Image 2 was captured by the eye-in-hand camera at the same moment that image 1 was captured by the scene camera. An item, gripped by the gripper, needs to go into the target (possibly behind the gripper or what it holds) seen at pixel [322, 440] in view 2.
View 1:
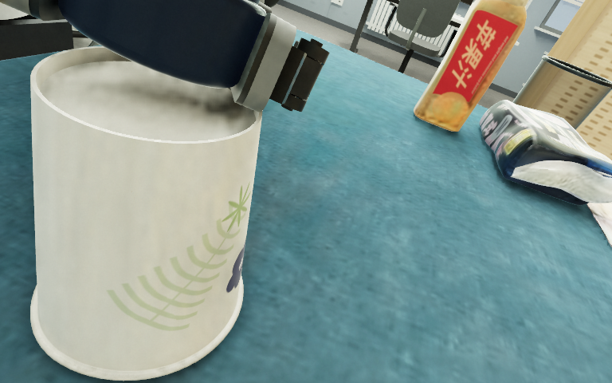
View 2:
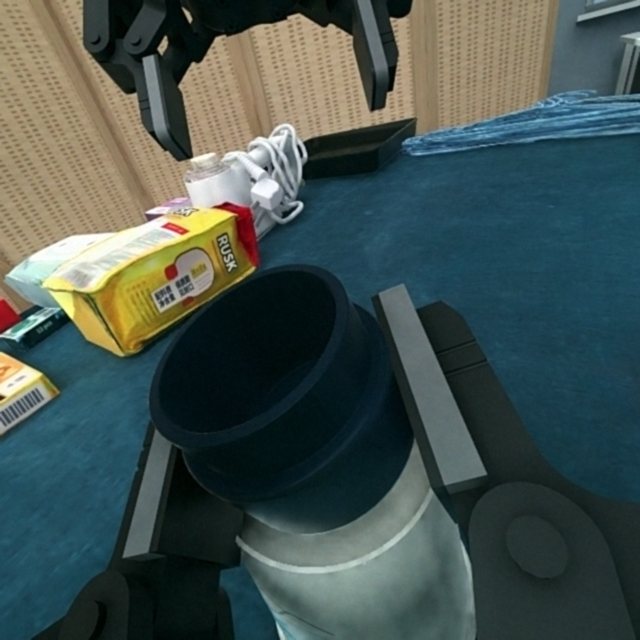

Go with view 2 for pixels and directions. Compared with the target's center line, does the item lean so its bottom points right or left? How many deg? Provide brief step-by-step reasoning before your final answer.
Bottom at (321, 427)
30 mm back along its center line: (246, 341)
If it were straight, that would be at (283, 316)
The difference has a component of 42.6 px left
At about 6.12 px/mm, that's 42.6 / 6.12 = 7.0 mm
Its rear end leans asin(7.0 / 30) = 13° that way, so its bottom points right
So: 13 degrees right
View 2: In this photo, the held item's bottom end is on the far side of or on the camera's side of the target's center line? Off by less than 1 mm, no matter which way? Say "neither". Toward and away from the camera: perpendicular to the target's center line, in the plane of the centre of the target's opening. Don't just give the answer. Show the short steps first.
View 2: bottom at (321, 427), target at (322, 440)
View 1: bottom at (157, 50), target at (161, 87)
Let g be the gap along the axis, d the offset away from view 2's camera, and s the offset to the right in view 2
s ≈ 0.9 mm
In view 2 it looks 2.6 mm out along the axis: 0.61 g + 0.79 d - 0.01 s = 2.6
In view 1 it looks 8.7 mm out along the axis: 0.91 g - 0.4 d - 0.05 s = 8.7
Solving: g = 8.3 mm, d = -3.1 mm
So: camera's side
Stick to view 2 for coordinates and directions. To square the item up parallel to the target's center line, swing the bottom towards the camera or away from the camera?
towards
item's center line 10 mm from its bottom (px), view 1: (170, 10)
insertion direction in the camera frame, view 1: [-0.29, 0.77, 0.56]
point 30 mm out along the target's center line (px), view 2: (288, 345)
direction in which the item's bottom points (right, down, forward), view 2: [0.41, 0.66, 0.63]
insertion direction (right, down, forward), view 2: [0.22, 0.80, 0.56]
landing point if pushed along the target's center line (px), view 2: (329, 449)
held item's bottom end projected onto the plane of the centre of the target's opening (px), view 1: (156, 82)
